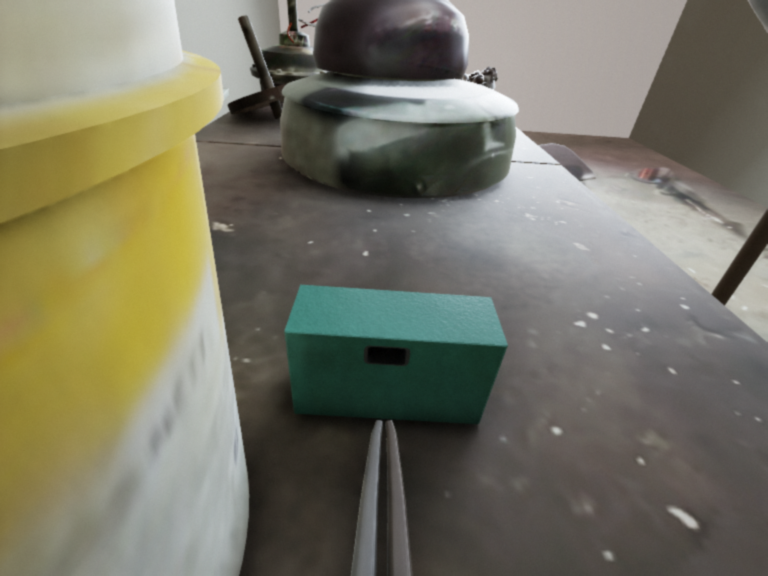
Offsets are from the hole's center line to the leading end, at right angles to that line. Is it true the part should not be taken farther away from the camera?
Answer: Yes
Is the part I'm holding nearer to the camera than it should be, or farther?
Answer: It's farther than it should be.
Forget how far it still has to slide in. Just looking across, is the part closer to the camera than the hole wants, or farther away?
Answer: farther away
